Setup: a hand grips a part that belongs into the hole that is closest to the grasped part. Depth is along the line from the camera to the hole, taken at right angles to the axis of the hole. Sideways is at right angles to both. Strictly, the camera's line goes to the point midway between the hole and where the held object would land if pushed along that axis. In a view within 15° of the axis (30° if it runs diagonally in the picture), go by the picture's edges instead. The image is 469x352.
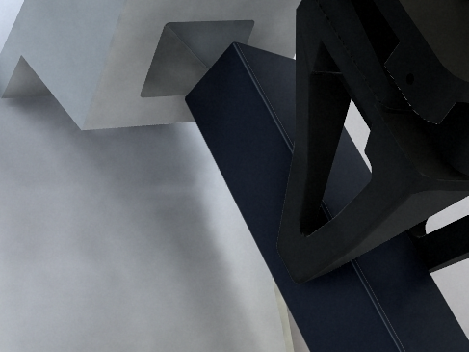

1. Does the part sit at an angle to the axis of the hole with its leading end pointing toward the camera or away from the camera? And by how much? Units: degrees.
toward, 1°

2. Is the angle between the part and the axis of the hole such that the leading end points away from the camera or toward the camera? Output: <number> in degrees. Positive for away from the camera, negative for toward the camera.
-1

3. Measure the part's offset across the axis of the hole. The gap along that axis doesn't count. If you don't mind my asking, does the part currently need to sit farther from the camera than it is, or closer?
closer

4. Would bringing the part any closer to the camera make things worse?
No

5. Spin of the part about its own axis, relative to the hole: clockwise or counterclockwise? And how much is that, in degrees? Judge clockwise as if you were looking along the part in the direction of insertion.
clockwise, 14°

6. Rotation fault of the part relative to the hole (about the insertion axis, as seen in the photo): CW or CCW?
CW

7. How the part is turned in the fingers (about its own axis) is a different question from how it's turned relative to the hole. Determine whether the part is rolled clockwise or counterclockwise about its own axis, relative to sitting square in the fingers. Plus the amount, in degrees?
clockwise, 11°

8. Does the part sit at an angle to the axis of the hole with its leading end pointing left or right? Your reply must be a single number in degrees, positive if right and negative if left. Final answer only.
12

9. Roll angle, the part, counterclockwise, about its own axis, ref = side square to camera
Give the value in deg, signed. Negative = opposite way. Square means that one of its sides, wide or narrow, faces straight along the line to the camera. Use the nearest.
31

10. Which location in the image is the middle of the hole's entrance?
[197, 58]

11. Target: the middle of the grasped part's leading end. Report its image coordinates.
[245, 79]

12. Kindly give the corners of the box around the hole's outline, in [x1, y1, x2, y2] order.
[138, 19, 256, 98]

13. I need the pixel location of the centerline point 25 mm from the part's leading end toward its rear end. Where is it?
[276, 137]

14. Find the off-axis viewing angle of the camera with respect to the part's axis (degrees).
53°

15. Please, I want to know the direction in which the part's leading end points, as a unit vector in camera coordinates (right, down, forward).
[-0.32, -0.74, 0.59]

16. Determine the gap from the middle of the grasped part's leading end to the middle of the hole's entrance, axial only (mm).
6 mm

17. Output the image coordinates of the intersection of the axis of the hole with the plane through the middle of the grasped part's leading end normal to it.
[208, 69]

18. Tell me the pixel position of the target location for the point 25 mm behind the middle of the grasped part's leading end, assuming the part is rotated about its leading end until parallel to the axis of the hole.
[289, 125]

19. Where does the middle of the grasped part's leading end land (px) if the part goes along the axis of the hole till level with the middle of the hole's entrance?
[235, 68]
